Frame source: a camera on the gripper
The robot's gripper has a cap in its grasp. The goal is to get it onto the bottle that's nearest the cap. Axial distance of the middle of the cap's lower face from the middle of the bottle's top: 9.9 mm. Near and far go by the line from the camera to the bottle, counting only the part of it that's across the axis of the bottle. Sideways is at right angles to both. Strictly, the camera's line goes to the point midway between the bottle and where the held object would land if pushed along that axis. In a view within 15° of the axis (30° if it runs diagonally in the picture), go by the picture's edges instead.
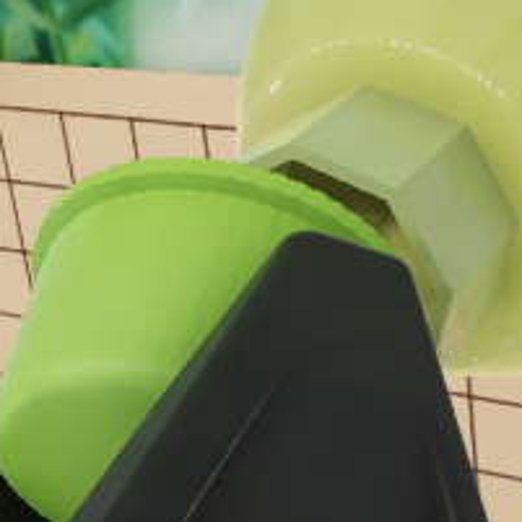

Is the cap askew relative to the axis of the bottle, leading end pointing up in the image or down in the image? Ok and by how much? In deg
27 deg up
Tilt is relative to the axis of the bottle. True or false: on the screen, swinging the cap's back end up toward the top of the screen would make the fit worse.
False
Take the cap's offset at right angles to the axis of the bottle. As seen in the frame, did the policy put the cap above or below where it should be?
Above
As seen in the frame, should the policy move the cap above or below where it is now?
Below
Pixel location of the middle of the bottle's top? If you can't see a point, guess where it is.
(314, 283)
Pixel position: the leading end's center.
(225, 293)
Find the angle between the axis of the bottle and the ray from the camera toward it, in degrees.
39
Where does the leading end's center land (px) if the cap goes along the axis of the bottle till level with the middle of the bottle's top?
(281, 244)
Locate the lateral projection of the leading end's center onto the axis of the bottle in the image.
(260, 334)
